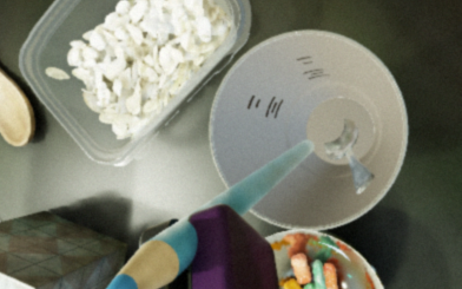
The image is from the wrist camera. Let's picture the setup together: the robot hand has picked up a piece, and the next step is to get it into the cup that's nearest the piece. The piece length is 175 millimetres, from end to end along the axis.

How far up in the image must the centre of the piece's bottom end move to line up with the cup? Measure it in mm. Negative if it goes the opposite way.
7.0
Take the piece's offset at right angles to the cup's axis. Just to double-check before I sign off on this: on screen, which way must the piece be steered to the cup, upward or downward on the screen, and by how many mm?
Upward, 7.0 mm
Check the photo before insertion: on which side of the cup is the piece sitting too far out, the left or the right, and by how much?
The right, 3.4 mm
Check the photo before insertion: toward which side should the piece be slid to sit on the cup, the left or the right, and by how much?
The left, 3.4 mm
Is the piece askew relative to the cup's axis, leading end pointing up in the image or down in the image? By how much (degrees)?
up, 4 degrees
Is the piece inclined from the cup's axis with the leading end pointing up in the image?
yes
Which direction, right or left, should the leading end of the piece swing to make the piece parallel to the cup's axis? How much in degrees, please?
right, 2 degrees
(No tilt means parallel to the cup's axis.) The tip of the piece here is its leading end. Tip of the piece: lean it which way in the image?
Right
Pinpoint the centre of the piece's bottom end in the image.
(307, 146)
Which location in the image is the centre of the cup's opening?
(301, 131)
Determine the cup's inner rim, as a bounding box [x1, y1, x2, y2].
[212, 34, 403, 227]
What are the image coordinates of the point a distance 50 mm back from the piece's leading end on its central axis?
(289, 160)
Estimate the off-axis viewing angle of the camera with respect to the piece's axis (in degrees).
10 degrees
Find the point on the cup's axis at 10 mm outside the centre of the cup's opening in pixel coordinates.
(297, 132)
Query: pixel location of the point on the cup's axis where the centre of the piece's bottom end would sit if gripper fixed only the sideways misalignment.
(300, 131)
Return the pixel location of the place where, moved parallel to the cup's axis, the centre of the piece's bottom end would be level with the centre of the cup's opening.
(308, 146)
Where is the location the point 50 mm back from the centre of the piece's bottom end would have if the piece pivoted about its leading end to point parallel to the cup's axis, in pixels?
(284, 152)
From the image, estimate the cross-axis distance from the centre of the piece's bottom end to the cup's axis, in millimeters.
7.8 mm
